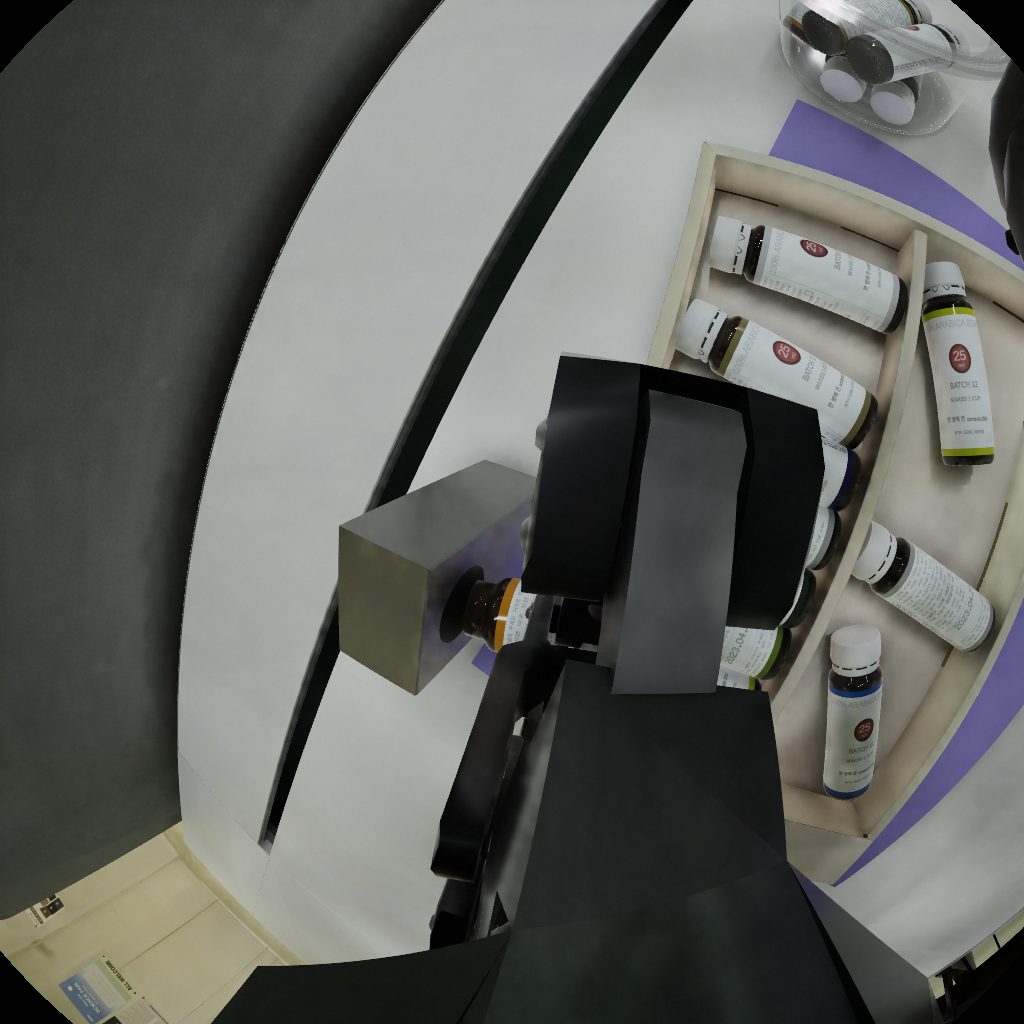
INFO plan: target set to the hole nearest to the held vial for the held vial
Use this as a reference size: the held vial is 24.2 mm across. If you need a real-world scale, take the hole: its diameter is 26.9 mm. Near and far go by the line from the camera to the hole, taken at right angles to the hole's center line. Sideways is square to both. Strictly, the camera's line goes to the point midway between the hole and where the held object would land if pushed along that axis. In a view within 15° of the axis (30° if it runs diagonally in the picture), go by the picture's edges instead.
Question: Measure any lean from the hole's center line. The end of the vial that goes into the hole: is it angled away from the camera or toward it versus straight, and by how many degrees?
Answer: Toward the camera, 2.7°
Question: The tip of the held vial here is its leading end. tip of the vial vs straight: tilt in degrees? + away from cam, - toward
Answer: -2.7°
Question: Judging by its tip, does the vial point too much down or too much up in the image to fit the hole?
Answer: down
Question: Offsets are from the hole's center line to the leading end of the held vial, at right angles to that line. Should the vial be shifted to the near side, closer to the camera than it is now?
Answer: Yes
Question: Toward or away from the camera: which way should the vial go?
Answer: Toward the camera
